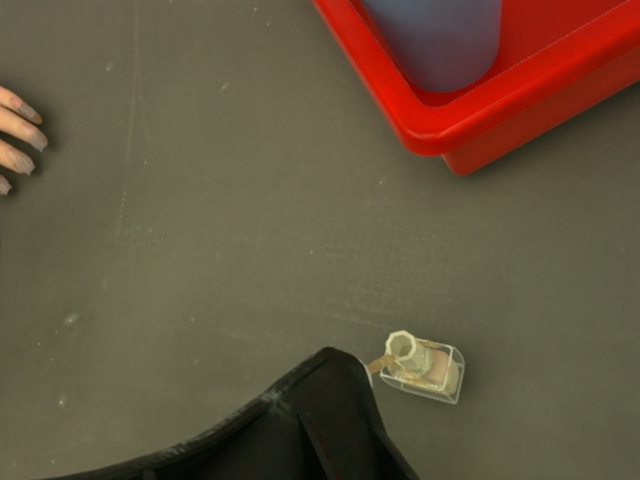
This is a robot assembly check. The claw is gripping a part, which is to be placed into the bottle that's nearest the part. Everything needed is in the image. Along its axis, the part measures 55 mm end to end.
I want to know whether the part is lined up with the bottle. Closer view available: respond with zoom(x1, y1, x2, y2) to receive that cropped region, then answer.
zoom(340, 300, 440, 400)
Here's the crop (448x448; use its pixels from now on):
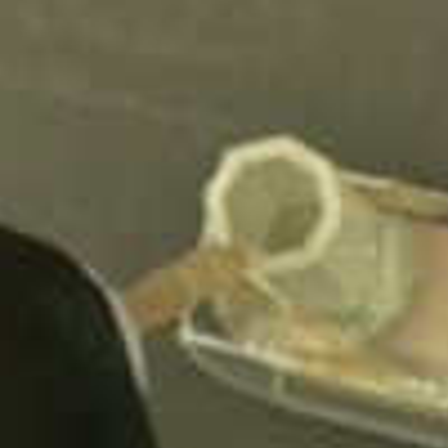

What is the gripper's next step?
Swing the part's rear end 17° right and 24° toward the top of the picture, pivoting on its leading end. Move the part 2.6 mm right and 4.3 mm toward the top of the picture. Then guide it straight in.
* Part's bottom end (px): (237, 255)
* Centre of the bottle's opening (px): (273, 205)
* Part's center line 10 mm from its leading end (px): (173, 289)
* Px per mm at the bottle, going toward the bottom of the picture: 12.6
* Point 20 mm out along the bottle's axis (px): (211, 143)
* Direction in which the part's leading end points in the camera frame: [0.58, -0.09, 0.81]
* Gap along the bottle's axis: 2.5 mm
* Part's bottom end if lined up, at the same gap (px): (266, 198)
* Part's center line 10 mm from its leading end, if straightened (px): (205, 227)
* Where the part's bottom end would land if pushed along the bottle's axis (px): (244, 262)
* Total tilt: 31°
